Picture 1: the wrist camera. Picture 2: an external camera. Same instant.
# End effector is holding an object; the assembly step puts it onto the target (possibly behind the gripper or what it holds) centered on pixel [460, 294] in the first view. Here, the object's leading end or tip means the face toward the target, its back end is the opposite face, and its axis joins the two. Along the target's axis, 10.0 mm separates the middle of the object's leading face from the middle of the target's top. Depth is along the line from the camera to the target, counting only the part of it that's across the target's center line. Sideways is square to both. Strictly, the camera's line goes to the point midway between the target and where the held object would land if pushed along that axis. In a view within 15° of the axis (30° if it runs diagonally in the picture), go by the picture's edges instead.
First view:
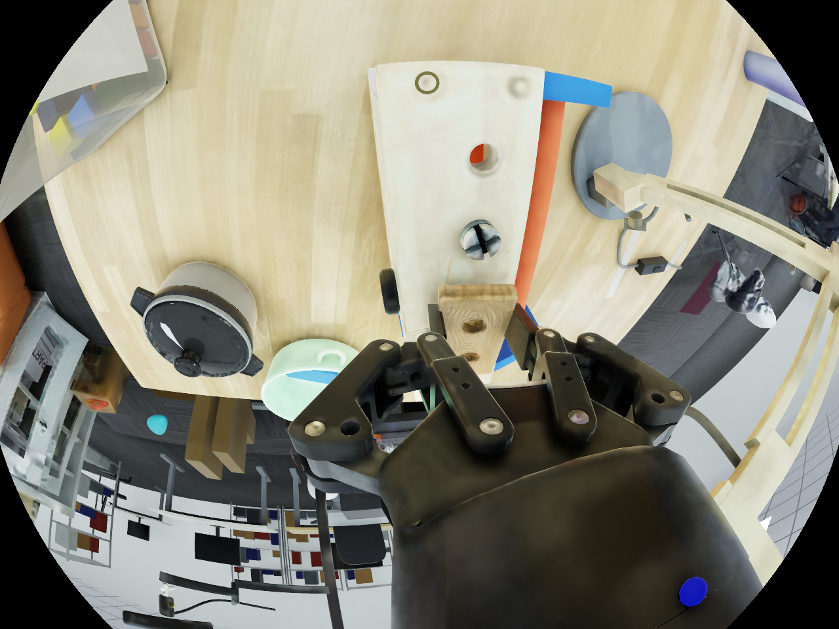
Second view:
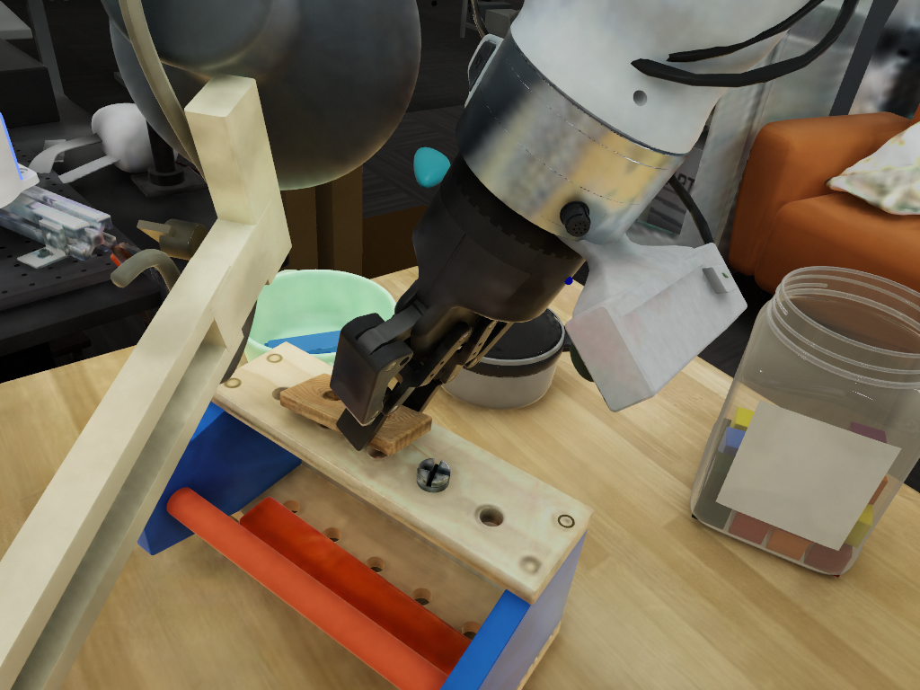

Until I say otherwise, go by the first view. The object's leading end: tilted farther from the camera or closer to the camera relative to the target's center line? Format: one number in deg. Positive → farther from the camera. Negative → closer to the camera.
-3

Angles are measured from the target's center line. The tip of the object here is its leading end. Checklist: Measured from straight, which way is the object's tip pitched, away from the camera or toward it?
The tip is pitched 3° toward the camera.

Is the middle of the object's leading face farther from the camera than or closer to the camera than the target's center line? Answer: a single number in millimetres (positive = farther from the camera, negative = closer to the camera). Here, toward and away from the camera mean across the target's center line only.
23.6

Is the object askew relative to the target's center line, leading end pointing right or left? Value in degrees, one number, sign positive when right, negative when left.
12

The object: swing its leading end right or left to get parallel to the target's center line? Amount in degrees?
left, 12 degrees

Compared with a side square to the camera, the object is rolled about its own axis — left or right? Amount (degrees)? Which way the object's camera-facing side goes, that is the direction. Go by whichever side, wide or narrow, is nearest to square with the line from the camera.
right, 9 degrees

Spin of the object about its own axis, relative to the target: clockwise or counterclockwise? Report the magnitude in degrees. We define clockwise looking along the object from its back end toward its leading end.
0 degrees
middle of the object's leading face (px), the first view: (469, 331)
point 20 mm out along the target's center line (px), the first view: (470, 319)
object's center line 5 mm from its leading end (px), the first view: (470, 338)
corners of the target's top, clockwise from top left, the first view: (374, 63), (546, 68), (489, 387), (414, 402)
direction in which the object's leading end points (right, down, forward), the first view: [-0.01, -0.80, 0.60]
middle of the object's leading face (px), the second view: (354, 417)
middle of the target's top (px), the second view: (388, 442)
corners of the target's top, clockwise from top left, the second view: (205, 386), (286, 340), (597, 508), (536, 592)
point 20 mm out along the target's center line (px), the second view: (389, 418)
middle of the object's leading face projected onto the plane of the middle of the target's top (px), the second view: (354, 429)
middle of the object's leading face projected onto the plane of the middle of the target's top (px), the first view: (465, 320)

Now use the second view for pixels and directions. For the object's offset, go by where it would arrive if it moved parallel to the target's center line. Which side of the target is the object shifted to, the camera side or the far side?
The far side, 11.7 mm.
